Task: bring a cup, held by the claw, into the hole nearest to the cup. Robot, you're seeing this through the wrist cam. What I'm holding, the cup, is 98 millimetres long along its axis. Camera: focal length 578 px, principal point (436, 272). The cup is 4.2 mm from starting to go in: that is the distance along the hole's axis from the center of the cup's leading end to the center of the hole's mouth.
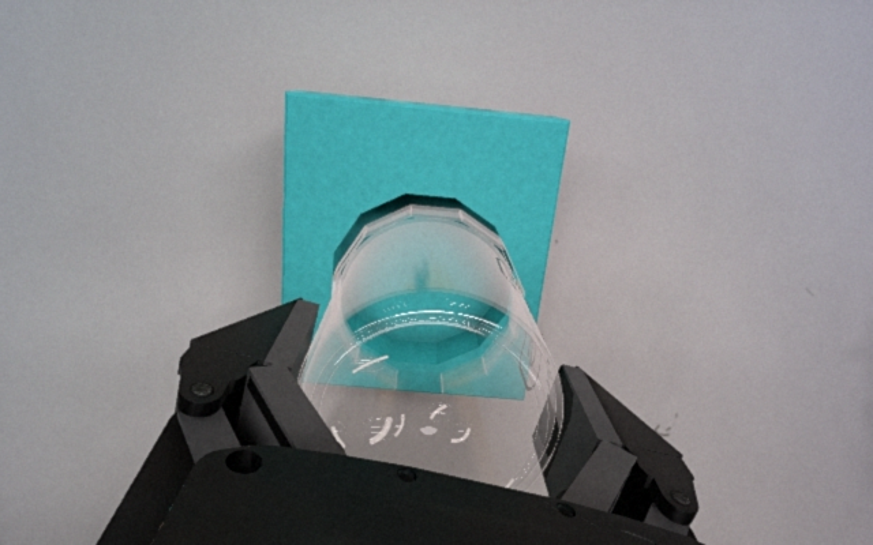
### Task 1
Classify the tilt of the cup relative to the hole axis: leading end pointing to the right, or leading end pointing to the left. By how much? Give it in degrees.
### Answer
0°
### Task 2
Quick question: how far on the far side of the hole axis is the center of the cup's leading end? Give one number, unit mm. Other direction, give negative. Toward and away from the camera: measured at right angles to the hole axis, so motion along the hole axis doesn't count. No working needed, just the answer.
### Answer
+3.3
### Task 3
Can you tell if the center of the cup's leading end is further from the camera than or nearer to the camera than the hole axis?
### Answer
further
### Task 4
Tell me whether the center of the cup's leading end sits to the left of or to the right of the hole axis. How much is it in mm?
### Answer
right, 2.1 mm
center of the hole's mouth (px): (422, 283)
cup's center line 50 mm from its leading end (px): (427, 345)
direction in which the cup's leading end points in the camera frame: [-0.02, -0.31, 0.95]
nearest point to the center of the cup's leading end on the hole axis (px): (421, 286)
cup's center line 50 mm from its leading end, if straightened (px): (426, 346)
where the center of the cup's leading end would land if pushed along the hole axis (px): (426, 290)
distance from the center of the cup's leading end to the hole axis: 3.9 mm
